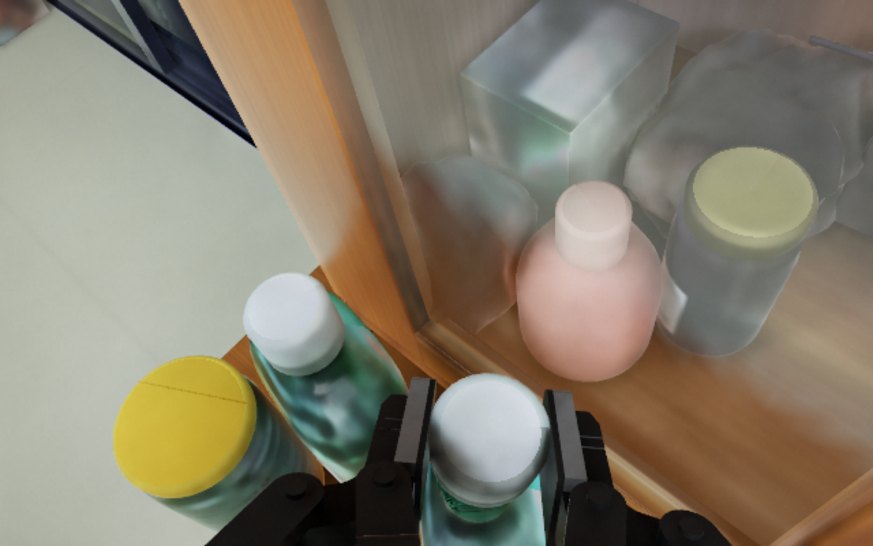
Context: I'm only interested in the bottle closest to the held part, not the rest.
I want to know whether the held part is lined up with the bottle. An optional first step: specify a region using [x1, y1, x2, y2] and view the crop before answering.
[400, 330, 610, 540]
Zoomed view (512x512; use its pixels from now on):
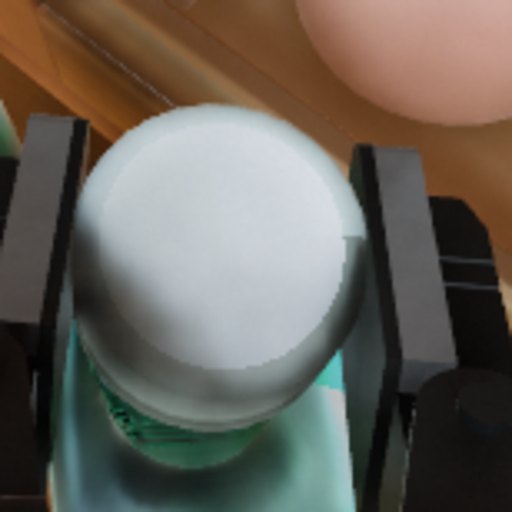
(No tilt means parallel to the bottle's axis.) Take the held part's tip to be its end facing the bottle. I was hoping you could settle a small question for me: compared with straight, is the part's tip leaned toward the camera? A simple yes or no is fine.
No
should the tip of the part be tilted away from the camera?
no
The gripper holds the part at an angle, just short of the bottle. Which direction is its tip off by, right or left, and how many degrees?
Left, 6 degrees
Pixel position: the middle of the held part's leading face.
(206, 289)
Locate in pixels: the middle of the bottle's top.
(174, 331)
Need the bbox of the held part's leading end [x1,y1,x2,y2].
[72, 157, 342, 430]
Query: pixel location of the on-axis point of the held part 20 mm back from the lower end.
(218, 251)
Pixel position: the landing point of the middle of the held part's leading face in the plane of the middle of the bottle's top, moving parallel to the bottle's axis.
(216, 325)
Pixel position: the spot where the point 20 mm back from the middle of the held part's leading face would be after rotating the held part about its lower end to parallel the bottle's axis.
(190, 231)
